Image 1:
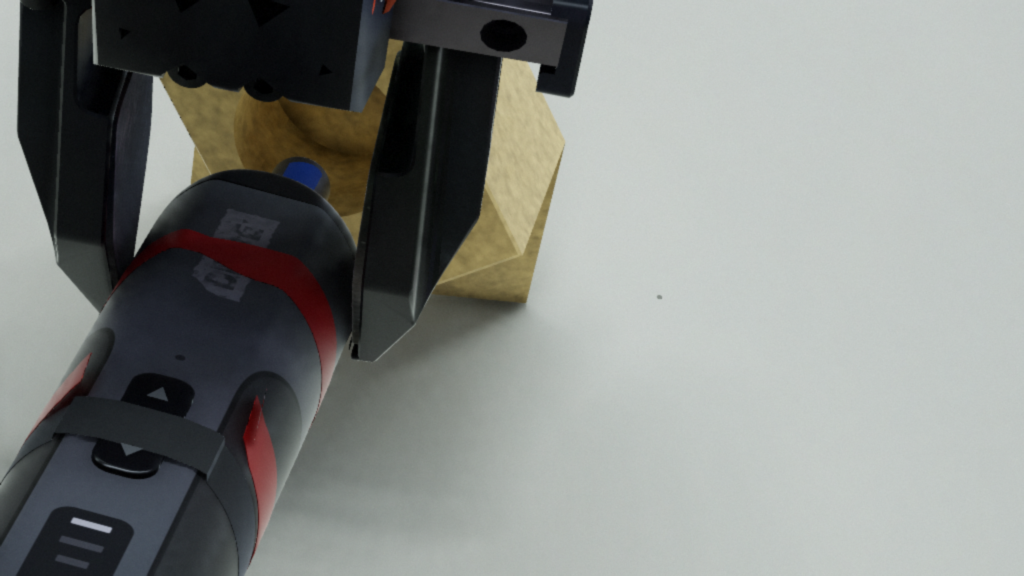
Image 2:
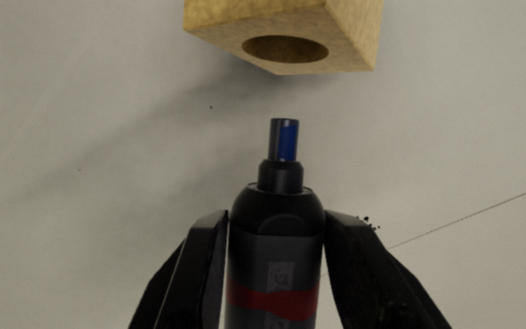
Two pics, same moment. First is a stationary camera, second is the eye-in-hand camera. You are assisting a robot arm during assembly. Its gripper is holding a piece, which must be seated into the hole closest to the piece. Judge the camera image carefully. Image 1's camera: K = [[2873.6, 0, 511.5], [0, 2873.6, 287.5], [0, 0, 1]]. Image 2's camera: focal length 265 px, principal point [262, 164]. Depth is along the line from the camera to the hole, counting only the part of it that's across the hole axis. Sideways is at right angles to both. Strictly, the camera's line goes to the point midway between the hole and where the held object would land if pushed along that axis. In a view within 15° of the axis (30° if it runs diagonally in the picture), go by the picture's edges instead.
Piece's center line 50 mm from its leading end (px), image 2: [273, 254]
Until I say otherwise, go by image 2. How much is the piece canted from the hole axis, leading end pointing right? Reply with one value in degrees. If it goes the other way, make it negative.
-1.0
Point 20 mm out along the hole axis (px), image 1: [291, 187]
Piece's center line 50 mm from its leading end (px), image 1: [228, 323]
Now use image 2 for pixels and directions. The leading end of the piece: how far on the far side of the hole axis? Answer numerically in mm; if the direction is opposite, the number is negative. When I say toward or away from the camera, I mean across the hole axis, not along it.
-3
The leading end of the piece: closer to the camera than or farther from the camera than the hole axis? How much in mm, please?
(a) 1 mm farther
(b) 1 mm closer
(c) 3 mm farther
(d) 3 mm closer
d
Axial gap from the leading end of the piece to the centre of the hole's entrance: 24 mm
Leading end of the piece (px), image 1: [300, 184]
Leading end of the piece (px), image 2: [285, 119]
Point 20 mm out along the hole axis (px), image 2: [279, 109]
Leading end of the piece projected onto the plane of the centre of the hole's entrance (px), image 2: [291, 49]
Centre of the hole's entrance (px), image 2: [284, 51]
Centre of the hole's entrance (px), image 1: [318, 138]
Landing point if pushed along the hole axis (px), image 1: [332, 127]
